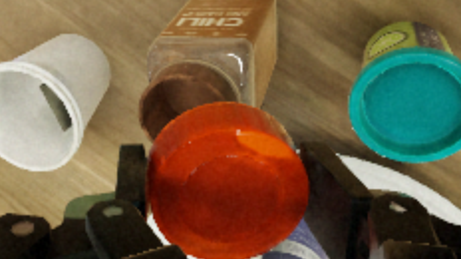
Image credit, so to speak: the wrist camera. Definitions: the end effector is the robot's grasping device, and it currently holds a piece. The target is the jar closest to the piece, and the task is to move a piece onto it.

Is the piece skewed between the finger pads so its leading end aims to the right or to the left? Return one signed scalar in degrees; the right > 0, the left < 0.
0

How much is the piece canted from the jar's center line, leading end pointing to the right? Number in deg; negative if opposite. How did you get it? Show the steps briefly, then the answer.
Leading end at [220, 169]
10 mm back along its center line: [227, 189]
If it were straight, that would be at [213, 189]
The difference has a component of 12.2 px to the right
At about 3.68 px/mm, that's 12.2 / 3.68 = 3.3 mm
Its rear end leans asin(3.3 / 10) = 19° that way, so its leading end points to the left
Answer: -19

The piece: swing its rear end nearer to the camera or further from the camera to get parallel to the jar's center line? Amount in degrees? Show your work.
Leading end at [220, 169]
10 mm back along its center line: [227, 189]
If it were straight, that would be at [213, 189]
The difference has a component of 5.1 px nearer to the camera
At about 2.87 px/mm, that's 5.1 / 2.87 = 1.8 mm
Its rear end leans asin(1.8 / 10) = 10° that way, so its leading end points further from the camera
Answer: further, 10°

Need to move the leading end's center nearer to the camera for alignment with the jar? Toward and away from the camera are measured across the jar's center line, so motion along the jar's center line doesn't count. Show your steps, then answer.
Leading end at [220, 169], jar at [184, 119]
Gap along the axis ≈ 41.6 mm
Pushed straight on, it lands at [245, 104]
Its miss has a component of 39.0 px nearer to the camera
Scale that way ≈ 2.35 px/mm
Offset = 39.0 / 2.35 = 16.6 mm
Answer: no
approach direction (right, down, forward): [0.33, -0.41, 0.85]
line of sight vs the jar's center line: 33°
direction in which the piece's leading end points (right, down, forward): [-0.04, -0.38, 0.92]
